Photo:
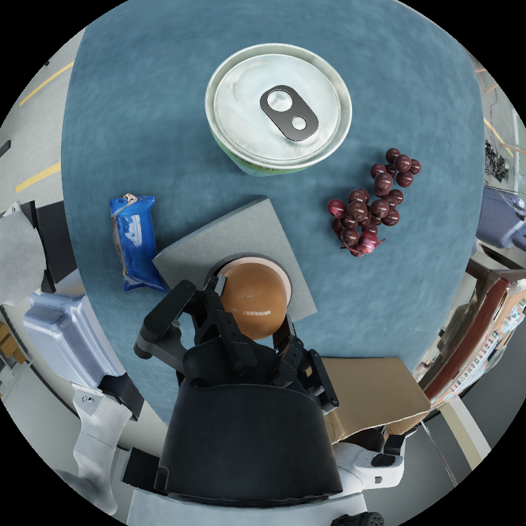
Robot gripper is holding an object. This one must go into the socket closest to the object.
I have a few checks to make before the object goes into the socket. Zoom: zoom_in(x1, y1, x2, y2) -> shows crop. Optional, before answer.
zoom_in(150, 210, 330, 390)
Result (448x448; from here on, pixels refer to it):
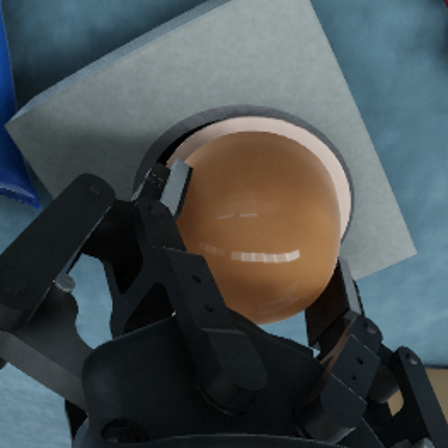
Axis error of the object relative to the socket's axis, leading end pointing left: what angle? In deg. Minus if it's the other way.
-2
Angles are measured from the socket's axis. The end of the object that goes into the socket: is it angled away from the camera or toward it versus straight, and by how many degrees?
Away from the camera, 3°
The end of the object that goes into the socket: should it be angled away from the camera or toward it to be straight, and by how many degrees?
Toward the camera, 3°
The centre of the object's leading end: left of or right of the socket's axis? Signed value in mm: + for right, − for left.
4.3
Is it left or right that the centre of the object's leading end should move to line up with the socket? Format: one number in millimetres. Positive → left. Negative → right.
4.3
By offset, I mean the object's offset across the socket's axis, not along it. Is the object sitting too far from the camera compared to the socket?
No
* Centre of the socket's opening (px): [243, 210]
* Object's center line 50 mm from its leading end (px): [252, 281]
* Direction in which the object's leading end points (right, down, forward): [-0.04, -0.36, 0.93]
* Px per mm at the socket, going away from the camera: 2.0
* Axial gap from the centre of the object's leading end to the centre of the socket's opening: 4.2 mm
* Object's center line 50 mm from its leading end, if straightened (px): [256, 287]
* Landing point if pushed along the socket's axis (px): [253, 202]
